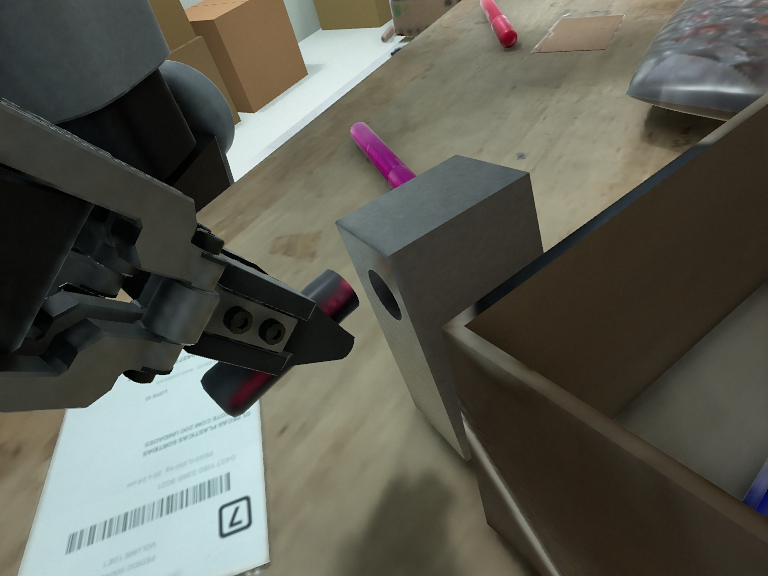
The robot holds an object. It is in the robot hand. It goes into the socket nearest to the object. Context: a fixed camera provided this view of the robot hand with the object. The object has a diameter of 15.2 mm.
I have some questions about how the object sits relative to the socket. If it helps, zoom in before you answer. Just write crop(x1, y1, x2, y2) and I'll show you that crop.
crop(190, 200, 470, 480)
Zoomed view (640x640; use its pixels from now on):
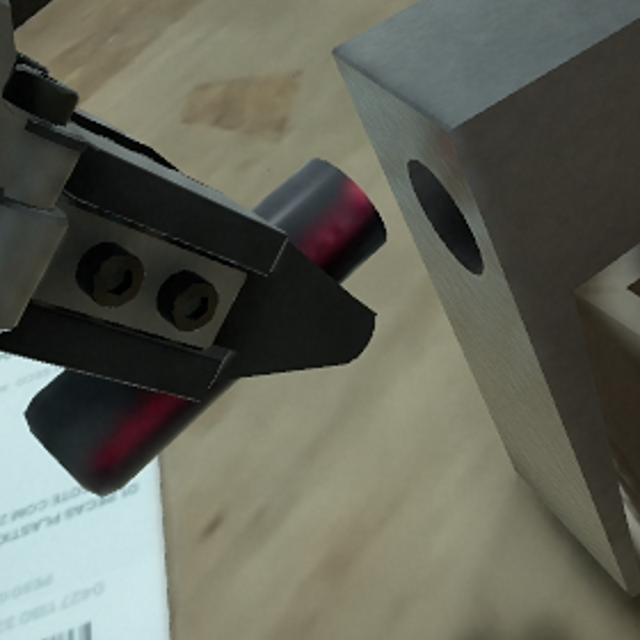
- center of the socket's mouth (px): [444, 217]
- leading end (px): [346, 202]
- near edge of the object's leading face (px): [361, 189]
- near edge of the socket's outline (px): [460, 210]
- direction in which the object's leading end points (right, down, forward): [0.67, -0.63, 0.40]
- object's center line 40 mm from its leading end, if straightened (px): [80, 361]
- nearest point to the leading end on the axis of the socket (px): [385, 254]
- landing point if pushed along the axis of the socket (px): [404, 168]
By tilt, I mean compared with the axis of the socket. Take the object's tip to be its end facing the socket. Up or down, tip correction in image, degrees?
Down 11°
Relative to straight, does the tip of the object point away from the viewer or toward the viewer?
away
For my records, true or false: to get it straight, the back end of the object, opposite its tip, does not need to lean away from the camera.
False
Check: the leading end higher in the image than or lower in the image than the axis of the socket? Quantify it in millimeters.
higher, 8.6 mm
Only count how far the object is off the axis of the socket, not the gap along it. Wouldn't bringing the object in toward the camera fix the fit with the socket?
Yes
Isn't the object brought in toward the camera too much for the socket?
No
